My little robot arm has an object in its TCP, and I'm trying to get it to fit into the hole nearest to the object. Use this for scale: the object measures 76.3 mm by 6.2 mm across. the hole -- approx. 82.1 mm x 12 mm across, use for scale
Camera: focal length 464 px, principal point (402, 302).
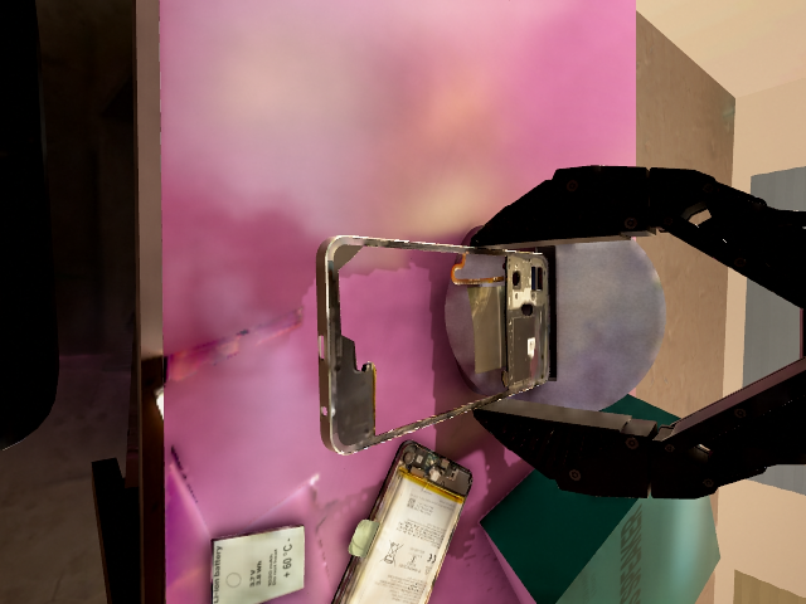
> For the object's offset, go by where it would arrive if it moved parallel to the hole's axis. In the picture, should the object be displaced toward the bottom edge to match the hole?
No

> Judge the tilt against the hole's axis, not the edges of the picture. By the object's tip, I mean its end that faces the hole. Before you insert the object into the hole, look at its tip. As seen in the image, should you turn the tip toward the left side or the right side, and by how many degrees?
The left side, 20 degrees
